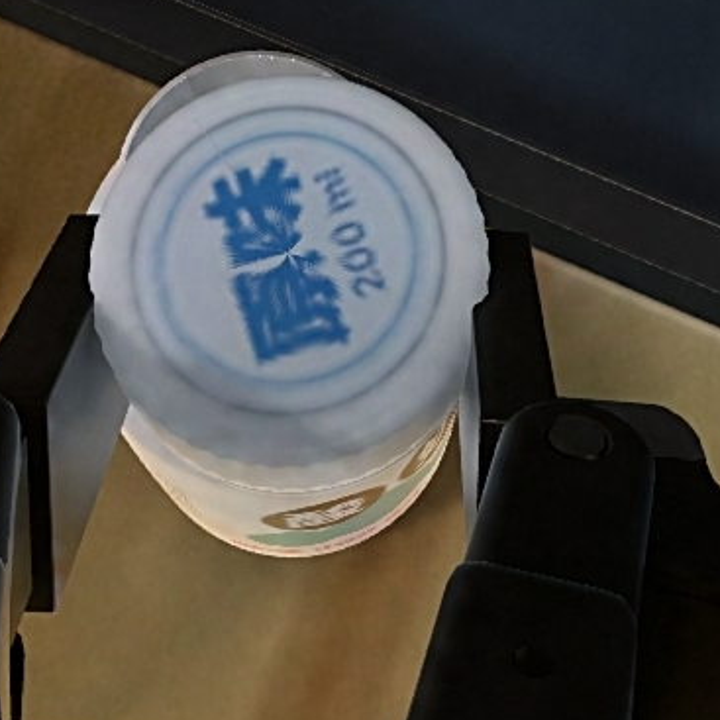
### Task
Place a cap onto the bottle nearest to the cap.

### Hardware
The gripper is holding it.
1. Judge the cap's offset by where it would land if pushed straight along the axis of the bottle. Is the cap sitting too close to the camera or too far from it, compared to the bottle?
Too close
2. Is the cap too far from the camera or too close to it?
Too close to the camera, by 18.2 mm.
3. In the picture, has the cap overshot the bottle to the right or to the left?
It has overshot to the right.
